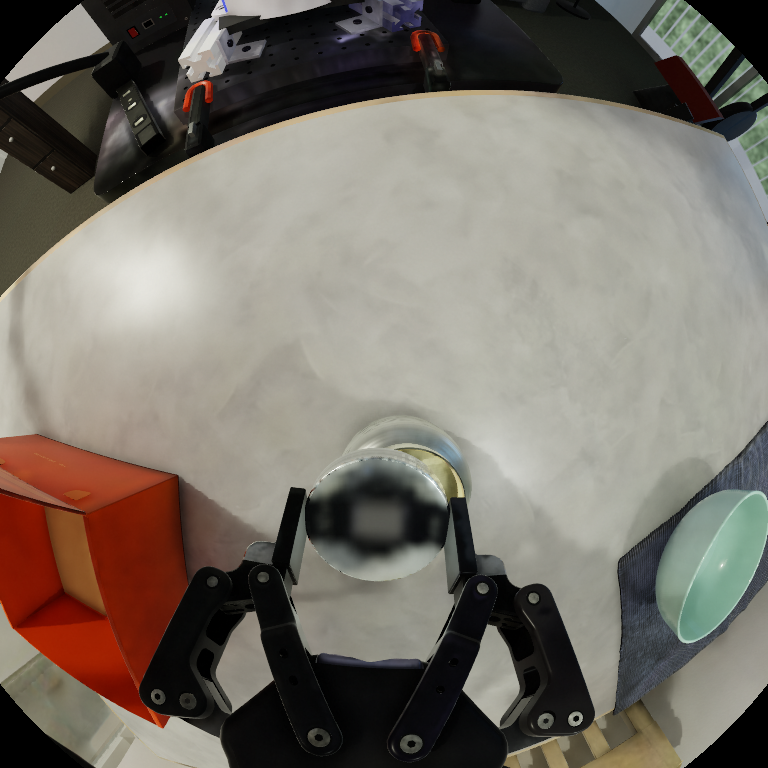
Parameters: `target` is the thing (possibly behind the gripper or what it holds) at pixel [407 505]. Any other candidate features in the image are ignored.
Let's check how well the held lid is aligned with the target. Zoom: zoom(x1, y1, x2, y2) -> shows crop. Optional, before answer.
zoom(240, 330, 550, 640)
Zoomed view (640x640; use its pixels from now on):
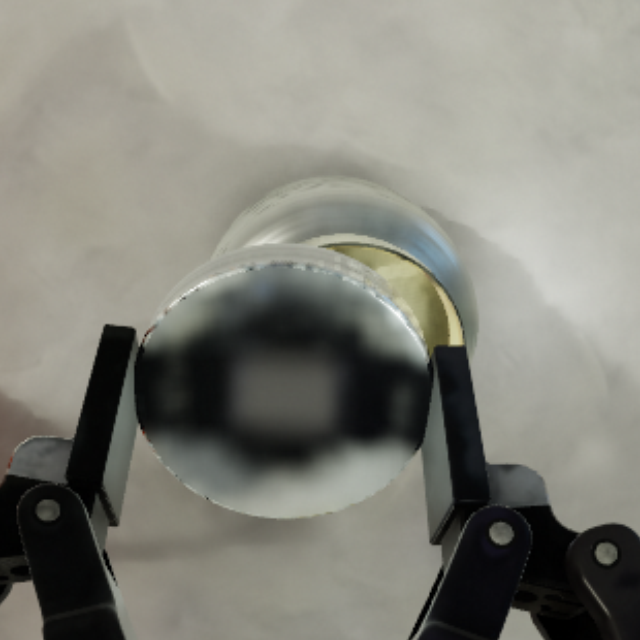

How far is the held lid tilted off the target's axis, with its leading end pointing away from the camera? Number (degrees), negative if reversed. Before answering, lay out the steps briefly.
If it were straight, the held lid would be seen about 21° from end-on
It's seen about 28° from end-on
Its tail end leans 28 - 21 = 7° further from the camera, so its leading end points nearer to the camera
So: -7

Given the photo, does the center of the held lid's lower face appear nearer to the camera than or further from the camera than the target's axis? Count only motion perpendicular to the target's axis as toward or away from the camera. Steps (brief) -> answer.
Leading end at (284, 376), target at (346, 361)
Gap along the axis ≈ 11.2 mm
Pushed straight on, it lands at (285, 360)
Its miss has a component of 8.6 px nearer to the camera
Scale that way ≈ 3.87 px/mm
Offset = 8.6 / 3.87 = 2.2 mm
So: nearer
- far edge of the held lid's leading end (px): (300, 488)
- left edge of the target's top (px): (222, 374)
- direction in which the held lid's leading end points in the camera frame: [0.01, -0.11, 0.99]
